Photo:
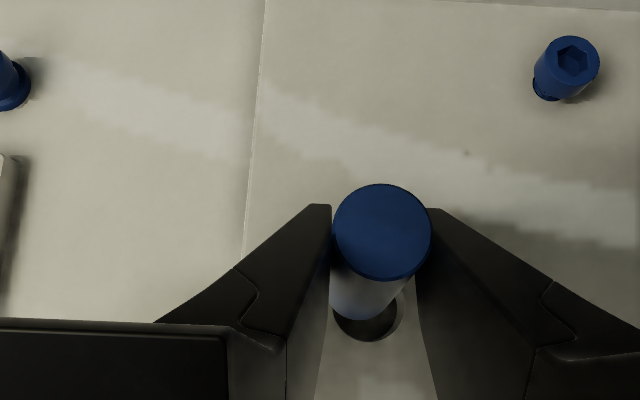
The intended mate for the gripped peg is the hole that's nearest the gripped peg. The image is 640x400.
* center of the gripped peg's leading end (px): (358, 285)
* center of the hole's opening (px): (368, 304)
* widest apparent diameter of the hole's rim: 73 px
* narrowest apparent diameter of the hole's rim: 71 px
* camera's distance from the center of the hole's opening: 14.5 cm
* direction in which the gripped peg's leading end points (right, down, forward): [-0.02, 0.31, 0.95]
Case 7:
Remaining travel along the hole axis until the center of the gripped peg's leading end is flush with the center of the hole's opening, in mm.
Hard to tell from nearly end-on: roughly 0 to 9 mm. A look from the side would help.
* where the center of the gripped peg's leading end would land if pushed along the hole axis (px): (358, 286)
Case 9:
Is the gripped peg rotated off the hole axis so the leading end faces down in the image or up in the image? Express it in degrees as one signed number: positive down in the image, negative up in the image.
5
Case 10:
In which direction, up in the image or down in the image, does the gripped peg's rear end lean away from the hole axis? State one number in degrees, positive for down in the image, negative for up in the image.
-5
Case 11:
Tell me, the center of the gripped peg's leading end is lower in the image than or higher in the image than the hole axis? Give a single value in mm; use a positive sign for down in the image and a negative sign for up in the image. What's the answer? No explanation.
-4.2
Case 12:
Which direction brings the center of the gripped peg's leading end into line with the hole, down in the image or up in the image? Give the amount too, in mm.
down, 4.2 mm
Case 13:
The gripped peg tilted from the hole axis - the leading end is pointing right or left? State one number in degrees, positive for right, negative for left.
-1
